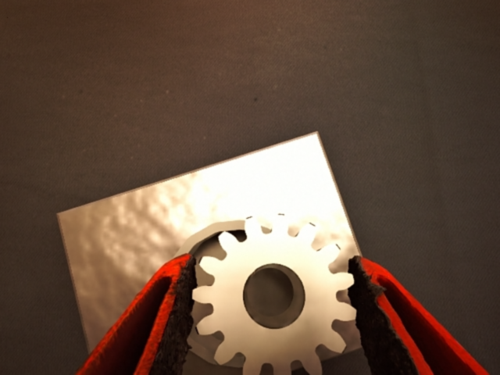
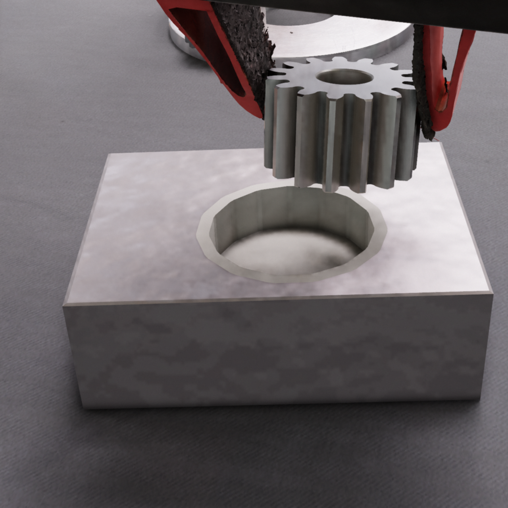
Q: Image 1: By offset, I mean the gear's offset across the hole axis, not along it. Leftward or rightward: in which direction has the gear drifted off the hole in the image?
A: Rightward
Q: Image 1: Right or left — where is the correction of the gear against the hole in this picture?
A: Left
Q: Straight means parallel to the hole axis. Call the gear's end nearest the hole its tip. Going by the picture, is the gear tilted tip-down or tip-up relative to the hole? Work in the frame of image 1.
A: tip-down
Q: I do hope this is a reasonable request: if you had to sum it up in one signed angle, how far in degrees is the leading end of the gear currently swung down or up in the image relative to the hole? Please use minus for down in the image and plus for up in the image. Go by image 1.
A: -8°
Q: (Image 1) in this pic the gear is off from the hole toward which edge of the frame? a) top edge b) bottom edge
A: a
